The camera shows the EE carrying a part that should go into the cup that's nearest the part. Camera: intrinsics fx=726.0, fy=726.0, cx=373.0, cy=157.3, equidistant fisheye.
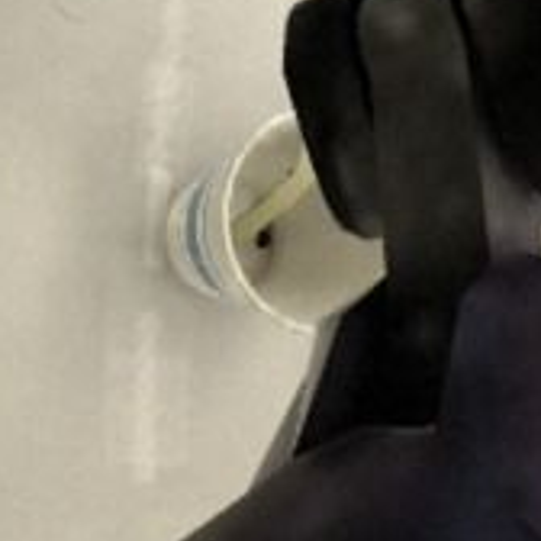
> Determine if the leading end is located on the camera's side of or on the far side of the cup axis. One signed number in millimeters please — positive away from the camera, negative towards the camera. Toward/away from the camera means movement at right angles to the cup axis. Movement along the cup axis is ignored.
-1
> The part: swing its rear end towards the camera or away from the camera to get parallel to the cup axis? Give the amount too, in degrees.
Hard to tell from this view: probably between 16° towards and 27° away. I'd look again from closer, or from another side.
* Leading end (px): (328, 217)
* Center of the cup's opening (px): (328, 220)
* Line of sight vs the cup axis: 31°
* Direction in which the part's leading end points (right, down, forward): [-0.56, 0.10, 0.82]
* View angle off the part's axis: 31°
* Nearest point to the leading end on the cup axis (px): (330, 219)
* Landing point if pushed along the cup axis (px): (326, 217)
